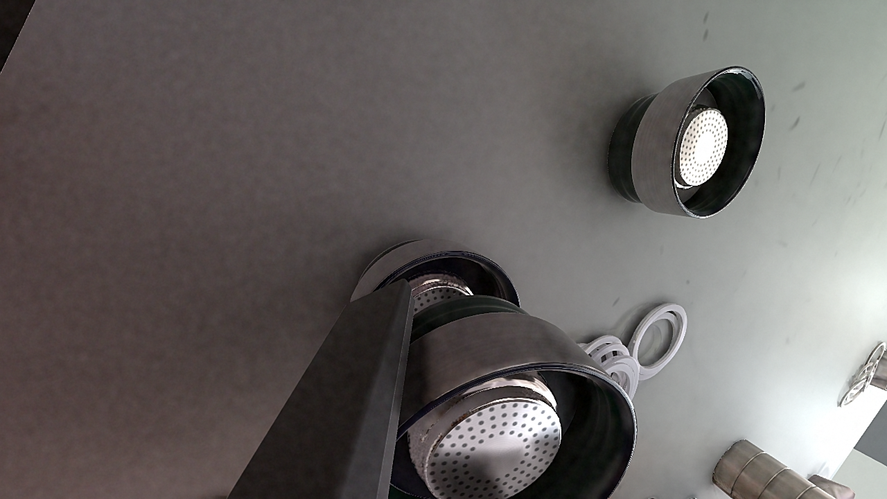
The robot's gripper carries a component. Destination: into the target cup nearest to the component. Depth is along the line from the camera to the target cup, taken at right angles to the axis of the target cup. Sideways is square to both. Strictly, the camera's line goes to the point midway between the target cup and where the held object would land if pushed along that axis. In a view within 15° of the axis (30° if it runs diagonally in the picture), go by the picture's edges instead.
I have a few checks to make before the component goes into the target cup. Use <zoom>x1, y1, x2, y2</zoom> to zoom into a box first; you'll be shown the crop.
<zoom>320, 109, 710, 499</zoom>
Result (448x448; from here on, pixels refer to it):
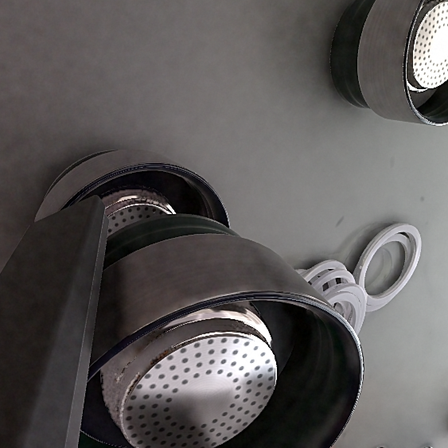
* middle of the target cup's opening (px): (143, 264)
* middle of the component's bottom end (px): (163, 301)
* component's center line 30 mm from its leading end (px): (202, 399)
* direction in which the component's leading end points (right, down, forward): [-0.22, -0.32, 0.92]
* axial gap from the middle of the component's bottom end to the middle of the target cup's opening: 11.6 mm
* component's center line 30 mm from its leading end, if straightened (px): (220, 388)
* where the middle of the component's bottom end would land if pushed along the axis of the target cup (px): (148, 279)
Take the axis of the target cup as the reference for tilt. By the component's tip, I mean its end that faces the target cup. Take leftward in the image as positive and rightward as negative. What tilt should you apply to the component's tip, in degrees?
8.7°
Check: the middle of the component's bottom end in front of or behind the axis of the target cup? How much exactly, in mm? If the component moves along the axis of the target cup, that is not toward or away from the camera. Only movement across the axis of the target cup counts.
behind, 6.4 mm
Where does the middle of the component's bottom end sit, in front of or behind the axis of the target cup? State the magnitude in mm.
behind, 6.4 mm
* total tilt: 8.8 degrees
